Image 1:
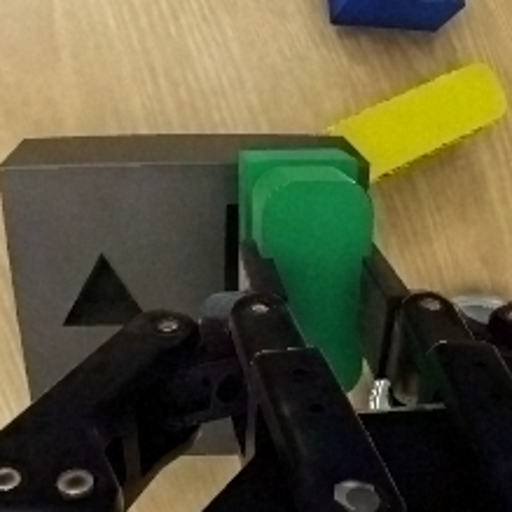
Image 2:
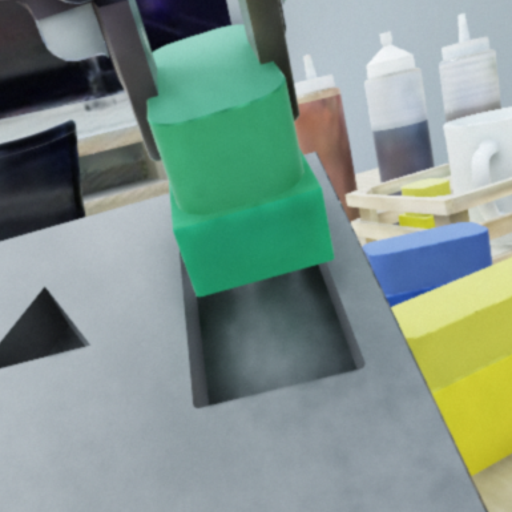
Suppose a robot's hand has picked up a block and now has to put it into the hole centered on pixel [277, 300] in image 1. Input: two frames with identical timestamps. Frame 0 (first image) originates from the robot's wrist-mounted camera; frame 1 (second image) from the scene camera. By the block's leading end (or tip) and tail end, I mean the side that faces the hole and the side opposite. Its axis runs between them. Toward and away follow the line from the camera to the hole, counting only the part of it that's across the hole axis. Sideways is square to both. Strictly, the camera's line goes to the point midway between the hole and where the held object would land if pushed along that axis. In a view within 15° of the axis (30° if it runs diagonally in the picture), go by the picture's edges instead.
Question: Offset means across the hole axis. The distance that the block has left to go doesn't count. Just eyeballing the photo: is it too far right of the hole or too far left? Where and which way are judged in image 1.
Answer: It's too far right.

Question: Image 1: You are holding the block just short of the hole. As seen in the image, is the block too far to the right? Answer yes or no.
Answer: Yes

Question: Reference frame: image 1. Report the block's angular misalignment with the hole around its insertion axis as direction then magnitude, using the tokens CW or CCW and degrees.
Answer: CCW 2

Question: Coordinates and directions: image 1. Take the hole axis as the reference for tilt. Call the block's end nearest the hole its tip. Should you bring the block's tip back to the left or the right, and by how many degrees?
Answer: The right, 2°

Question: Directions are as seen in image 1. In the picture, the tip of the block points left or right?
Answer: left

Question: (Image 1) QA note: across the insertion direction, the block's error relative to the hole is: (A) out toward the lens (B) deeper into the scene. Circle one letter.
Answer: A

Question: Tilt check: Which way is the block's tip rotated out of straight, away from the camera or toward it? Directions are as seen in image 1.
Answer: The tip is rotated 5° away from the camera.

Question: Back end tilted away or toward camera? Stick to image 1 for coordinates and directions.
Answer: toward
